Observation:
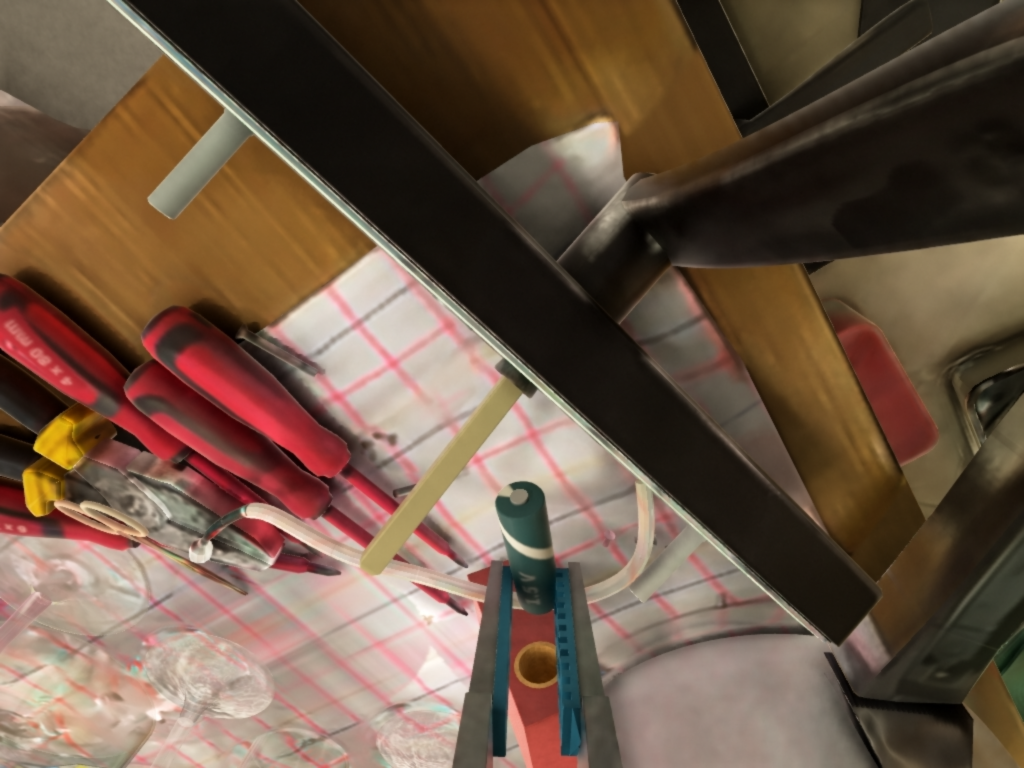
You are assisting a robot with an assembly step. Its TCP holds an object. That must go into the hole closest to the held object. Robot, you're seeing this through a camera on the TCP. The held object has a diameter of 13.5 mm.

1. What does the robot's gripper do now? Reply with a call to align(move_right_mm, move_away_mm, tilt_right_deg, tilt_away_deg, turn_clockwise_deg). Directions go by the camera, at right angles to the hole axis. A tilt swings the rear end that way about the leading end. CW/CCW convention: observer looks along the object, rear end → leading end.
align(-3.8, 2.9, 1, 10, 0)
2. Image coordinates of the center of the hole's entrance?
[539, 663]
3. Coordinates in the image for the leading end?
[539, 595]
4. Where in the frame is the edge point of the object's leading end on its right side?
[560, 591]
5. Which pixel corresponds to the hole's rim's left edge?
[518, 667]
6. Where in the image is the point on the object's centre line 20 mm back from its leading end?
[531, 557]
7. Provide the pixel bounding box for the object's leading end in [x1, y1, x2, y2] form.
[518, 576, 560, 615]
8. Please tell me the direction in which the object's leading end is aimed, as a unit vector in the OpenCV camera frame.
[0.14, 0.79, 0.60]
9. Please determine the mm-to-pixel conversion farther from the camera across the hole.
2.6
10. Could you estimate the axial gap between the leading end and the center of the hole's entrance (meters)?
0.036
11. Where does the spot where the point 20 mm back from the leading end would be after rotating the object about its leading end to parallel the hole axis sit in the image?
[531, 548]
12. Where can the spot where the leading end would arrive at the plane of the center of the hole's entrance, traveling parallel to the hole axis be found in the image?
[551, 669]
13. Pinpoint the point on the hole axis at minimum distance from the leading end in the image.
[526, 590]
